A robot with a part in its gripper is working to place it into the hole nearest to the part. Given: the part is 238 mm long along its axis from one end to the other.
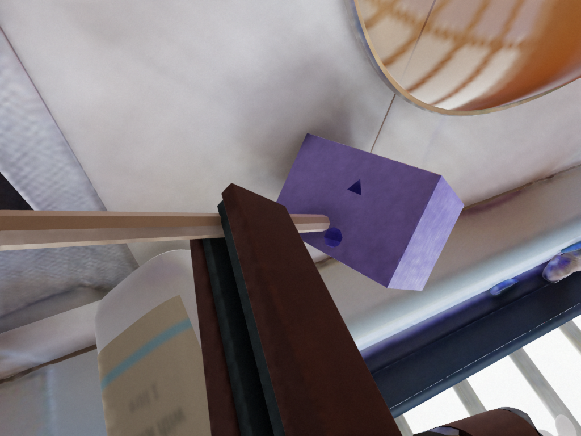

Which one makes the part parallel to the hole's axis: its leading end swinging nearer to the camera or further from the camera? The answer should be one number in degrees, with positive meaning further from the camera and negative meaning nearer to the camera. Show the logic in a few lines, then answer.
Leading end at [322, 222]
50 mm back along its center line: [242, 224]
If it were straight, that would be at [237, 192]
The difference has a component of 11.7 px nearer to the camera
At about 2.54 px/mm, that's 11.7 / 2.54 = 4.6 mm
Its rear end leans asin(4.6 / 50) = 5° that way, so its leading end points further from the camera
So: -5

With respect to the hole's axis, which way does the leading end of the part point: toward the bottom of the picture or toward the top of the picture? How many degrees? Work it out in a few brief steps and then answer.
Leading end at [322, 222]
50 mm back along its center line: [242, 224]
If it were straight, that would be at [237, 192]
The difference has a component of 29.1 px toward the bottom of the picture
At about 3.51 px/mm, that's 29.1 / 3.51 = 8.3 mm
Its rear end leans asin(8.3 / 50) = 10° that way, so its leading end points toward the top of the picture
So: up, 10°

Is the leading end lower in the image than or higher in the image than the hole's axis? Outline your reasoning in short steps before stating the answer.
Leading end at [322, 222], hole at [332, 237]
Gap along the axis ≈ 11.6 mm
Pushed straight in, it lands at [335, 227]
Its miss has a component of 10.2 px toward the top of the picture
Scale that way ≈ 2.34 px/mm
Offset = 10.2 / 2.34 = 4.4 mm
So: higher

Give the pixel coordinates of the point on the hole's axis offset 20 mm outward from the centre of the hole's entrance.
[308, 230]

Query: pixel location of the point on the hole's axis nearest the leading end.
[319, 233]
